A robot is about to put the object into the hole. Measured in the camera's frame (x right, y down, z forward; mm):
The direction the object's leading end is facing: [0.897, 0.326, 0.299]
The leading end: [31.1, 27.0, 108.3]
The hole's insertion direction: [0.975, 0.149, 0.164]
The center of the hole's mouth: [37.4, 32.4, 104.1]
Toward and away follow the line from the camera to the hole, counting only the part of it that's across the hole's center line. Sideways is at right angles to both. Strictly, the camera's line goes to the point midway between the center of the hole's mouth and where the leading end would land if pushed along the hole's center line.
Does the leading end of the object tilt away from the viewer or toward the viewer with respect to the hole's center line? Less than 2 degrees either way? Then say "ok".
Away

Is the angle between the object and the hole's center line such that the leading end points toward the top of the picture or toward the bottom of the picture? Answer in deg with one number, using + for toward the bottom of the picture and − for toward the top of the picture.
8

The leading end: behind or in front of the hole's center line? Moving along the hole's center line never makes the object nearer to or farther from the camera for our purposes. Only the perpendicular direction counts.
Behind

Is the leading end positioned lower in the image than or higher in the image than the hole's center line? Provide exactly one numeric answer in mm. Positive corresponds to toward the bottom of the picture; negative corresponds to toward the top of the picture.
-5.6
